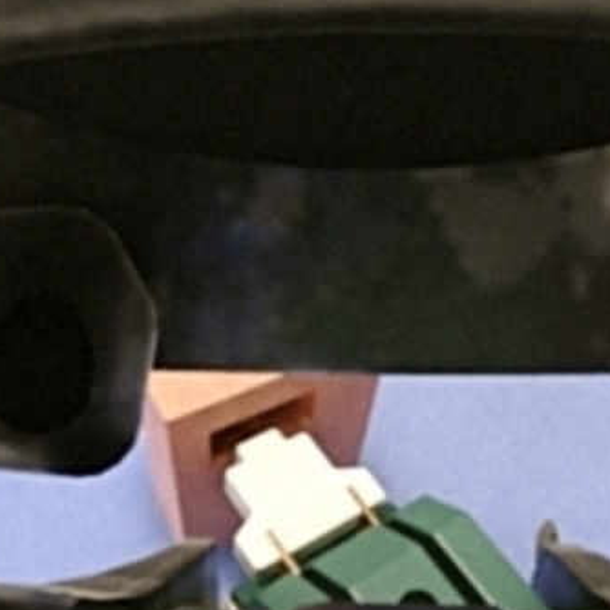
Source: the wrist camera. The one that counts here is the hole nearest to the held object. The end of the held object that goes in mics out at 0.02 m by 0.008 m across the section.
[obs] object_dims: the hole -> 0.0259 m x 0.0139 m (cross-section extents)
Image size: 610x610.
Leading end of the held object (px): (254, 446)
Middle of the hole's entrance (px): (263, 429)
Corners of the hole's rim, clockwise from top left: (208, 433), (316, 388), (311, 424), (211, 468)
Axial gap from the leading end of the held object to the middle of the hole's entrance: 2.5 mm
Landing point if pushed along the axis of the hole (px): (249, 437)

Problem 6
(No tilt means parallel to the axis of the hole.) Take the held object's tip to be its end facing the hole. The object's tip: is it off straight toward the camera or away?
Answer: Toward, by 4°.

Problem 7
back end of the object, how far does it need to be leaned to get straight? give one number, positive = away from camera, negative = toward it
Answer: -4°

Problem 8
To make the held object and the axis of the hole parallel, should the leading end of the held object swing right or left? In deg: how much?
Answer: Right, 3°
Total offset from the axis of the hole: 3.6 mm
